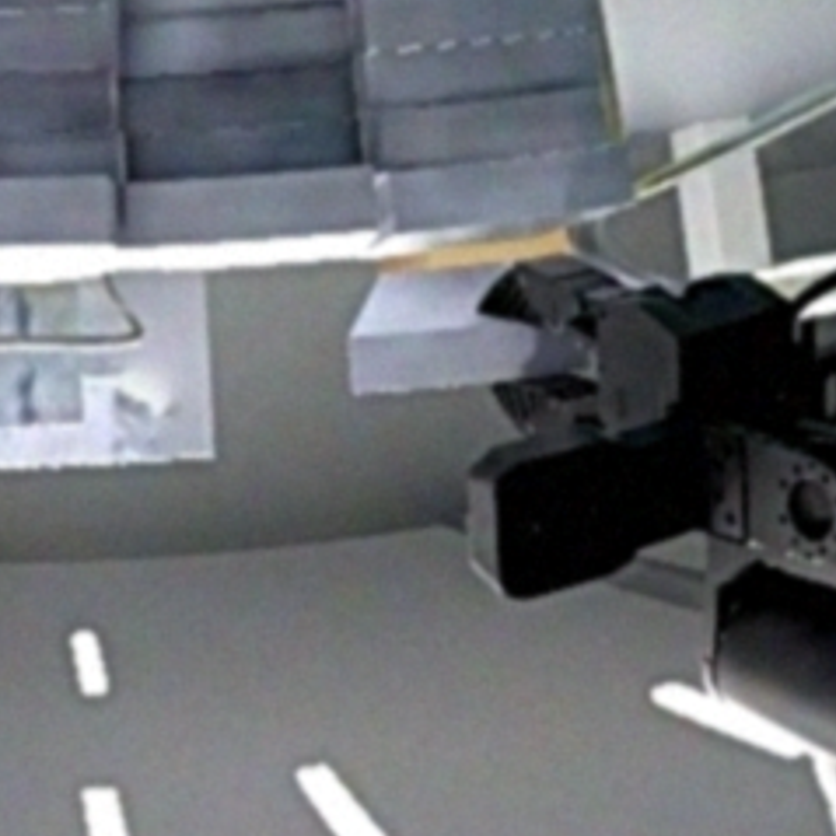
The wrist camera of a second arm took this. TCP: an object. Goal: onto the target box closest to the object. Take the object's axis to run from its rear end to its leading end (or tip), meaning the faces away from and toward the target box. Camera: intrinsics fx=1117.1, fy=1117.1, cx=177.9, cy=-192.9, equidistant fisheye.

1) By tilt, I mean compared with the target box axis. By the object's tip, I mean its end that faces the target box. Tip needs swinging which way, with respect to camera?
Away from the camera.
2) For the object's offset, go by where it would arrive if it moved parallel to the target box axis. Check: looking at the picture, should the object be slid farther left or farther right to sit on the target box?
Farther right
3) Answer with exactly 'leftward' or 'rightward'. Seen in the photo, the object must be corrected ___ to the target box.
rightward
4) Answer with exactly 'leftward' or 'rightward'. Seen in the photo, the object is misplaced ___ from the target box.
leftward
